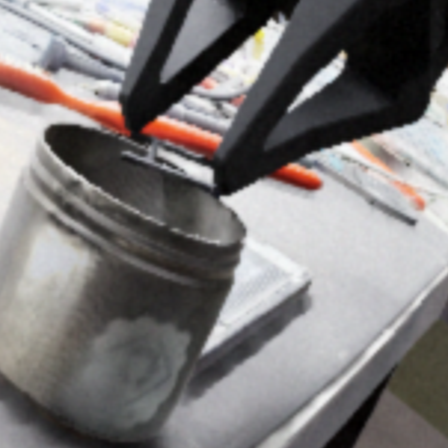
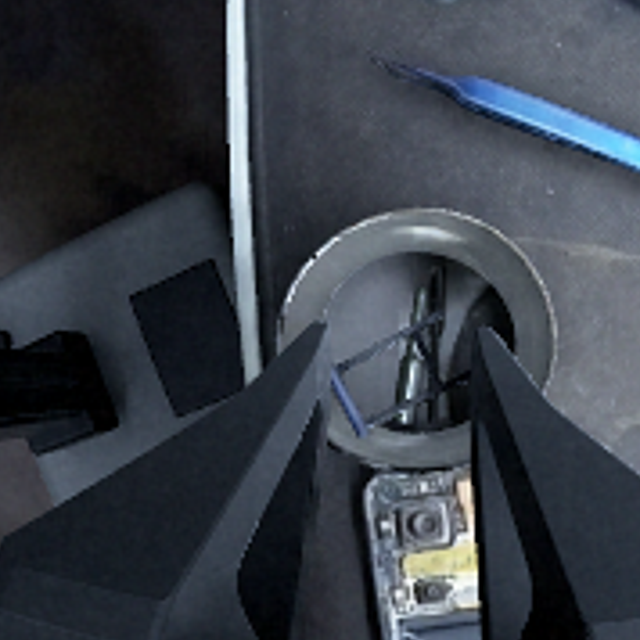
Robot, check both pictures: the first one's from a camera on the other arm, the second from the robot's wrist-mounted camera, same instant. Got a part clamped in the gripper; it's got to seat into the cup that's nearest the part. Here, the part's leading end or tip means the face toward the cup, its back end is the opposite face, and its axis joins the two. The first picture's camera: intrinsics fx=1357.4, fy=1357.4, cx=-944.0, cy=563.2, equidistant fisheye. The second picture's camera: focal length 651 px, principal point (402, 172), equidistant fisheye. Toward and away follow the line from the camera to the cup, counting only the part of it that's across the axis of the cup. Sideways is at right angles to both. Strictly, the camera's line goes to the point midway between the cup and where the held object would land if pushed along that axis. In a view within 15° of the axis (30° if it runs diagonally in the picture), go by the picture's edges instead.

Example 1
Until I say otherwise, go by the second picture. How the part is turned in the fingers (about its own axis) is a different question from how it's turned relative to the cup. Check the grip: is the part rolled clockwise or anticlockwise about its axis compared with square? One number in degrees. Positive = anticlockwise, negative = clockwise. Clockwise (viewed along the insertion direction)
30
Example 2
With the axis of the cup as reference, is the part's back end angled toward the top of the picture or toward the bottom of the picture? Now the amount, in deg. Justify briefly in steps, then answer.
Leading end at (401, 373)
10 mm back along its center line: (400, 363)
If it were straight, that would be at (400, 376)
The difference has a component of 12.3 px toward the top of the picture
At about 5.5 px/mm, that's 12.3 / 5.5 = 2.2 mm
Its back end leans asin(2.2 / 10) = 13° that way, so its leading end points toward the bottom of the picture
Answer: up, 13°
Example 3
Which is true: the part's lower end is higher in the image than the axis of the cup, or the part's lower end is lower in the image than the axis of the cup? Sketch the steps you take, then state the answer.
Leading end at (401, 373), cup at (416, 342)
Gap along the axis ≈ 5.2 mm
Pushed straight in, it lands at (401, 372)
Its miss has a component of 30.6 px toward the bottom of the picture
Scale that way ≈ 4.88 px/mm
Offset = 30.6 / 4.88 = 6.3 mm
Answer: lower
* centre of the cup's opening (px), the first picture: (145, 179)
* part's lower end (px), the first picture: (172, 165)
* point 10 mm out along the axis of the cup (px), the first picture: (158, 142)
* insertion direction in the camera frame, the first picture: [0.01, 0.74, 0.68]
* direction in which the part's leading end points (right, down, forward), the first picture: [0.23, 0.67, 0.71]
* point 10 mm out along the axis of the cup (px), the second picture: (416, 341)
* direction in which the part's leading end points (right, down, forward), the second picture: [0.01, 0.47, 0.88]
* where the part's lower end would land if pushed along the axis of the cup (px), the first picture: (165, 184)
